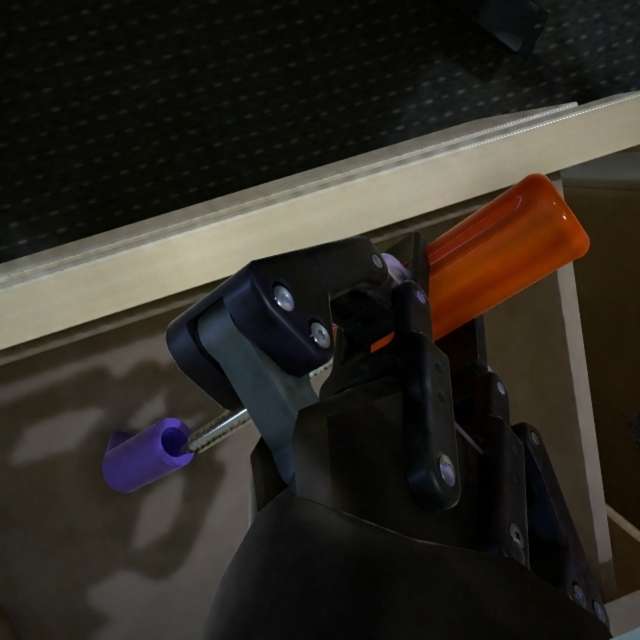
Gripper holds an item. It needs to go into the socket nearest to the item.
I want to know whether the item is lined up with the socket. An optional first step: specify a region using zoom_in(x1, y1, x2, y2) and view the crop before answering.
zoom_in(120, 390, 250, 520)
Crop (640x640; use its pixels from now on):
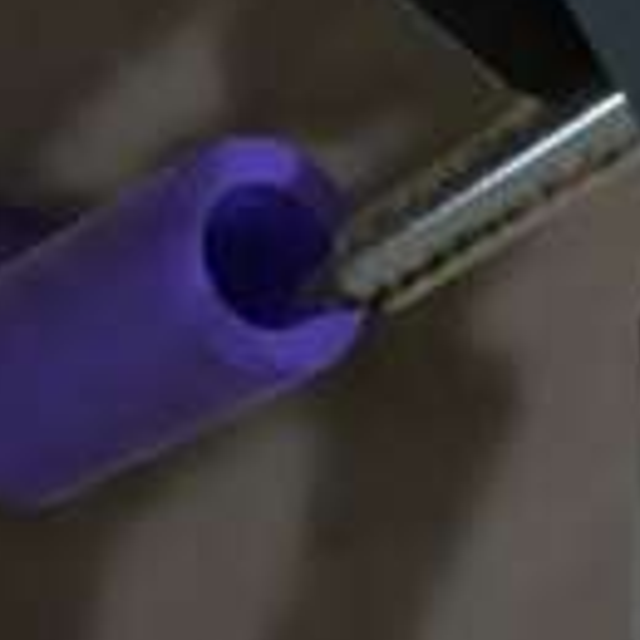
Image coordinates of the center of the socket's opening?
(268,255)
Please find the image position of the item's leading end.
(295,314)
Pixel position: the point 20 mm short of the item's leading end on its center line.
(435,225)
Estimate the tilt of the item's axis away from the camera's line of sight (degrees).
45
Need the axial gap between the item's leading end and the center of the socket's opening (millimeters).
6
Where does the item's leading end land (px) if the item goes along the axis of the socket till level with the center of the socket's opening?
(255,335)
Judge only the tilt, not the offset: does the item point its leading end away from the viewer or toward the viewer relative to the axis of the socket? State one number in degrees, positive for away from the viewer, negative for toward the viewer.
-6
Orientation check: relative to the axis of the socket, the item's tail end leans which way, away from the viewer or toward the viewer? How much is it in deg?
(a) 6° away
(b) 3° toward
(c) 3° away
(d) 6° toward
a
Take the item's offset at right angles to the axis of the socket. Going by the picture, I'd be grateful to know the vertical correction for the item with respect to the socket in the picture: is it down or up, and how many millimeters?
Up, 6 mm
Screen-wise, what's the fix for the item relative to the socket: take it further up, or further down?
Take it further up on the screen.
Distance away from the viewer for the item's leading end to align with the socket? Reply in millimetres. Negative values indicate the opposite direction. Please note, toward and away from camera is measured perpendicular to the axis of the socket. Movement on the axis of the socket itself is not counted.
5
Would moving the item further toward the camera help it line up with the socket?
No
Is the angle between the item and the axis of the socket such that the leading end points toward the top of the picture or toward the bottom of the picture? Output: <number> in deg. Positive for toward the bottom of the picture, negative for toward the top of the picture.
4
